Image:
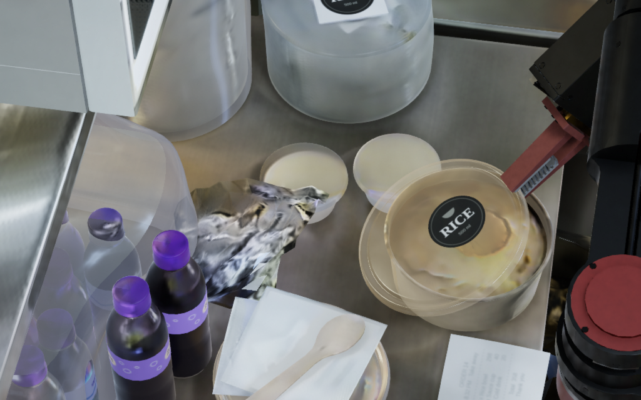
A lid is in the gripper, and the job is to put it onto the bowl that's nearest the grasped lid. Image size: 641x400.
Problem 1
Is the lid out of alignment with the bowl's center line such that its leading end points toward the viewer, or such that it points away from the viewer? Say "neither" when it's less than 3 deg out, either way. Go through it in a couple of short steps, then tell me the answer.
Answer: Leading end at [443, 236]
10 mm back along its center line: [438, 230]
If it were straight, that would be at [443, 229]
The difference has a component of 1.0 px toward the viewer
At about 0.96 px/mm, that's 1.0 / 0.96 = 1.0 mm
Its back end leans asin(1.0 / 10) = 6° that way, so its leading end points away from the viewer
Answer: away
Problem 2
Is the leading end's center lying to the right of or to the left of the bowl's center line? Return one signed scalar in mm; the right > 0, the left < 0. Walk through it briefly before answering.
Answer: Leading end at [443, 236], bowl at [468, 232]
Gap along the axis ≈ 40.9 mm
Pushed straight on, it lands at [441, 266]
Its miss has a component of 25.0 px to the left
Scale that way ≈ 1.18 px/mm
Offset = 25.0 / 1.18 = 21.2 mm
Answer: -21.2
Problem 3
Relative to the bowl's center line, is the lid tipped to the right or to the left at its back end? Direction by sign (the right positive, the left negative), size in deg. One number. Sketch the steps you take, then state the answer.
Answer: Leading end at [443, 236]
10 mm back along its center line: [438, 230]
If it were straight, that would be at [443, 229]
The difference has a component of 4.6 px to the left
At about 1.22 px/mm, that's 4.6 / 1.22 = 3.8 mm
Its back end leans asin(3.8 / 10) = 22° that way, so its leading end points to the right
Answer: -22
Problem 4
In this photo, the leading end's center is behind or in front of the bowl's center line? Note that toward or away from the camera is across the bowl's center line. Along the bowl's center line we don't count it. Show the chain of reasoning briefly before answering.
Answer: Leading end at [443, 236], bowl at [468, 232]
Gap along the axis ≈ 40.9 mm
Pushed straight on, it lands at [441, 266]
Its miss has a component of 36.3 px toward the viewer
Scale that way ≈ 0.94 px/mm
Offset = 36.3 / 0.94 = 38.6 mm
Answer: in front
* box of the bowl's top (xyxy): [384, 167, 553, 300]
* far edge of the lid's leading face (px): [445, 162]
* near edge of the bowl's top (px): [464, 300]
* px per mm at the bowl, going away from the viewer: 0.9
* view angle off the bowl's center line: 38 deg
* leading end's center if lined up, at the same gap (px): [471, 202]
